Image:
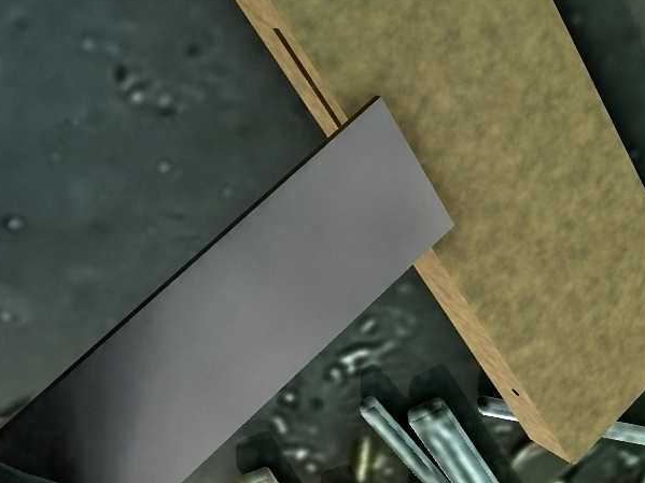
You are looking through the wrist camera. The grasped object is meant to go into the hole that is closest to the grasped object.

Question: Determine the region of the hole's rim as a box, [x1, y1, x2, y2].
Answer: [272, 28, 364, 159]
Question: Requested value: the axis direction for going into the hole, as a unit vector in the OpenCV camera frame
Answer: [0.72, -0.66, 0.21]
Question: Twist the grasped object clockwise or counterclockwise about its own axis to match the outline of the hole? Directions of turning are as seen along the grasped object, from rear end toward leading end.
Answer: Counterclockwise
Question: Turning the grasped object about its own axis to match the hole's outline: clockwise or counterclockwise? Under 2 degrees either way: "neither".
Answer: Counterclockwise
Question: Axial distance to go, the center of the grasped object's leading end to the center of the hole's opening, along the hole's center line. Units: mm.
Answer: 0.8 mm
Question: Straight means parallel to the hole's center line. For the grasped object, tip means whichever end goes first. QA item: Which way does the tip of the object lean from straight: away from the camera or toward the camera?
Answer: The tip leans 2° toward the camera.
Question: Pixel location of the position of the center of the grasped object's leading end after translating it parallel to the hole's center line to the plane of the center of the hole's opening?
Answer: [422, 158]
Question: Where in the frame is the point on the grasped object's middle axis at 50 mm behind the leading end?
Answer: [126, 429]
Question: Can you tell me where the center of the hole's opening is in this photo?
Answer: [320, 96]
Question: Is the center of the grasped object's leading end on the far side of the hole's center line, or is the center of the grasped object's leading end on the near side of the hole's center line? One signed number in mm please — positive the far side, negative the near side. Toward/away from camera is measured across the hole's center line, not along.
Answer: -14.2
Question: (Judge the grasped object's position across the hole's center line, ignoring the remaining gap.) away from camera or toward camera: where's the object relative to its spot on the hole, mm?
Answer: toward camera, 14.2 mm
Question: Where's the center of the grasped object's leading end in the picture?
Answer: [417, 162]
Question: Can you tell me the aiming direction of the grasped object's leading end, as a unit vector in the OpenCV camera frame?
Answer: [0.73, -0.66, 0.18]
